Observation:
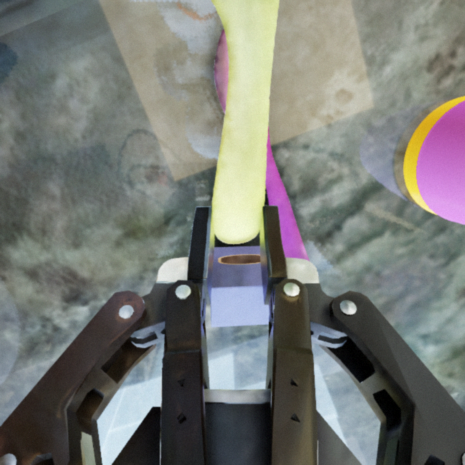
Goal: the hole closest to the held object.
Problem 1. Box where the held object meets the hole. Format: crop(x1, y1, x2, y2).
crop(100, 80, 360, 340)
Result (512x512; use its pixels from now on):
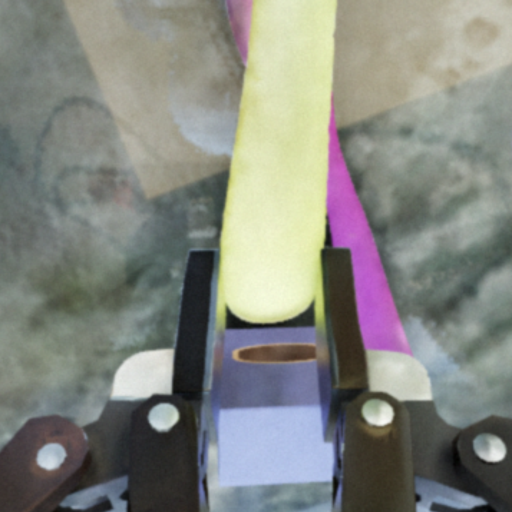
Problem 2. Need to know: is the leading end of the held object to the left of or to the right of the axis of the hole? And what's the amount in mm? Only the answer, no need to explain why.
left, 4.7 mm
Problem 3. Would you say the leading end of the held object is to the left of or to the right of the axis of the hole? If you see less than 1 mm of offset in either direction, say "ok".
left
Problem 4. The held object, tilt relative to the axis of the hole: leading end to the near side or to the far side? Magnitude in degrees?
far side, 5.5 degrees
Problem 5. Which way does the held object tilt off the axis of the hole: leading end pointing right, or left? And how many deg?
right, 0.9 degrees
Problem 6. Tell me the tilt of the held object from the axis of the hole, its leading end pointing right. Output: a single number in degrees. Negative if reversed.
0.9
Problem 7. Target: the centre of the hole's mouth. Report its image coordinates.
x=283, y=353
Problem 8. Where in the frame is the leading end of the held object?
x=268, y=320
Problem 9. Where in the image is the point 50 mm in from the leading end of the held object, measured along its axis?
x=276, y=165
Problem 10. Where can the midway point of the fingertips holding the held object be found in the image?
x=269, y=275
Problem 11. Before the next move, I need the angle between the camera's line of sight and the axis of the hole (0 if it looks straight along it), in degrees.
38.6 degrees
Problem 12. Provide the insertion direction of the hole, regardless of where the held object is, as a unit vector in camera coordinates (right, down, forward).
[-0.04, 0.68, 0.73]
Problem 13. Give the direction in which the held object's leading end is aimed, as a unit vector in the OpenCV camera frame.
[-0.02, 0.61, 0.79]
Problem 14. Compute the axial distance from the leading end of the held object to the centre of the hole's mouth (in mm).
13.6 mm
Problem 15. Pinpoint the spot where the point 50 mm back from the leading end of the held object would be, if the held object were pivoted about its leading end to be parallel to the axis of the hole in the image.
x=281, y=149
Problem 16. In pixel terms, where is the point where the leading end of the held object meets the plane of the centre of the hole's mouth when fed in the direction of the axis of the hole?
x=265, y=354
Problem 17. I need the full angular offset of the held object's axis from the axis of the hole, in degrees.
5.6 degrees
